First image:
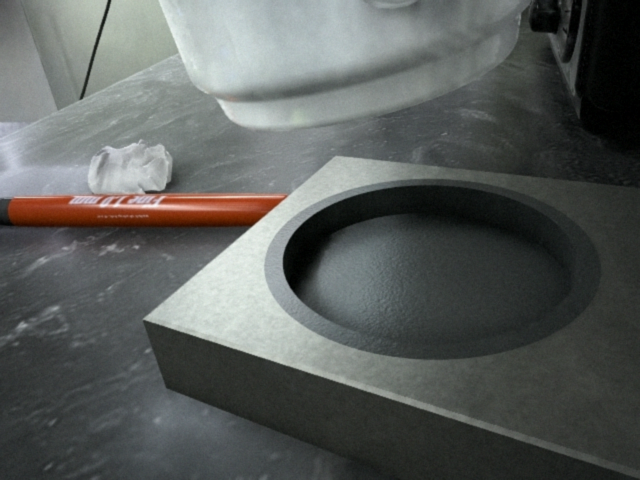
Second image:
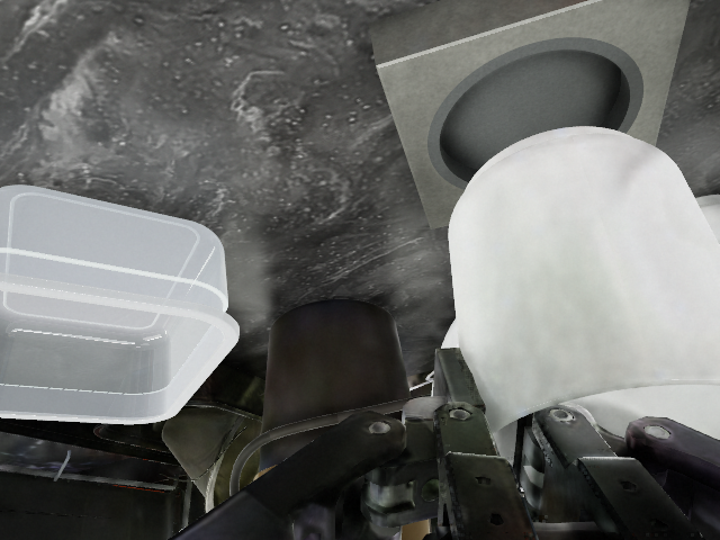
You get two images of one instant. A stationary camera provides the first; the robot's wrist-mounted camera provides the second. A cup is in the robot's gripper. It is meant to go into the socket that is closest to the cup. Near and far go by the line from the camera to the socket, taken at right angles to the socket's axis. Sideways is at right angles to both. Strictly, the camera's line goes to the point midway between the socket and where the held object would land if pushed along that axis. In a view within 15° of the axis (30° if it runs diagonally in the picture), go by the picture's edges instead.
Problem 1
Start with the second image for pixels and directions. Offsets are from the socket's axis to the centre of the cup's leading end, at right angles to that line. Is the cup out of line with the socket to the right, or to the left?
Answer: left
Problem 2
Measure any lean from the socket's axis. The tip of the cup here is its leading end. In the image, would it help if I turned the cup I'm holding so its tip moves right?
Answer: No
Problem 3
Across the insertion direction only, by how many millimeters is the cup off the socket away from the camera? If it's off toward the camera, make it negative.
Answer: -13.2 mm
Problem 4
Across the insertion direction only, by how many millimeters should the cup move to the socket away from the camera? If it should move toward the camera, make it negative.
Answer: +13.2 mm
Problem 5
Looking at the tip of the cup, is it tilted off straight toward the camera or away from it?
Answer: Away
